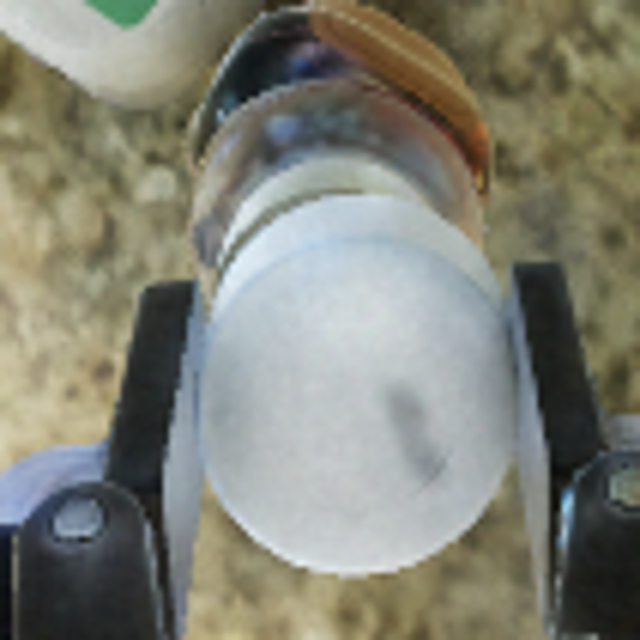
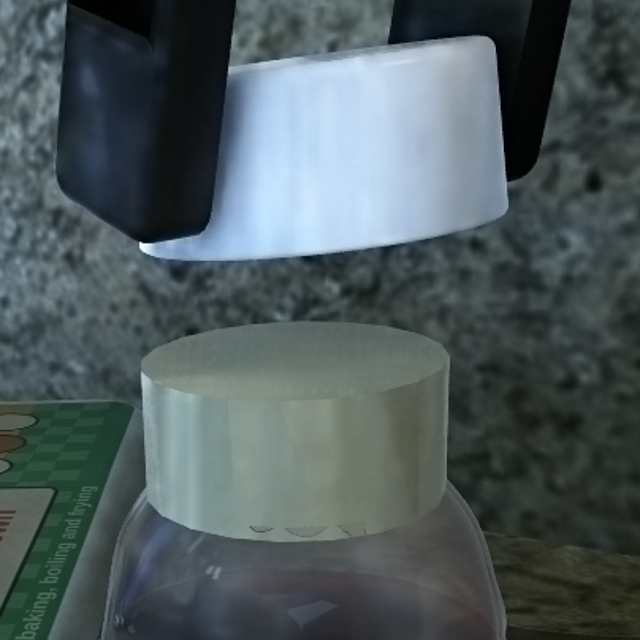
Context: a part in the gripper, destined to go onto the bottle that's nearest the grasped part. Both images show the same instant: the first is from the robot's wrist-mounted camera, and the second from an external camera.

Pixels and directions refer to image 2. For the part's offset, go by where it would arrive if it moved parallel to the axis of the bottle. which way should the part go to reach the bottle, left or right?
left
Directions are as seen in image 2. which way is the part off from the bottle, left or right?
right
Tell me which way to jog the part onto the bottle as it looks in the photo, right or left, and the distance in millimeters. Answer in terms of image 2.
Left, 3.3 millimeters
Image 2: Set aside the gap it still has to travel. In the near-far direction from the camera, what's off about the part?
It's too far from the camera.
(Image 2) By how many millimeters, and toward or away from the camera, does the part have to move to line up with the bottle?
2.4 mm toward the camera.
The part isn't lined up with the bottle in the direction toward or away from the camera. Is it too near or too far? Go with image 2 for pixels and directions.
Too far
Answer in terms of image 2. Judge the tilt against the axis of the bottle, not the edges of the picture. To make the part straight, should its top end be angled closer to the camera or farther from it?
It should be angled closer to the camera.
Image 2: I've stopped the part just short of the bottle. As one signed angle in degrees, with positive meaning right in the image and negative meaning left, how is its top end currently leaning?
-3°
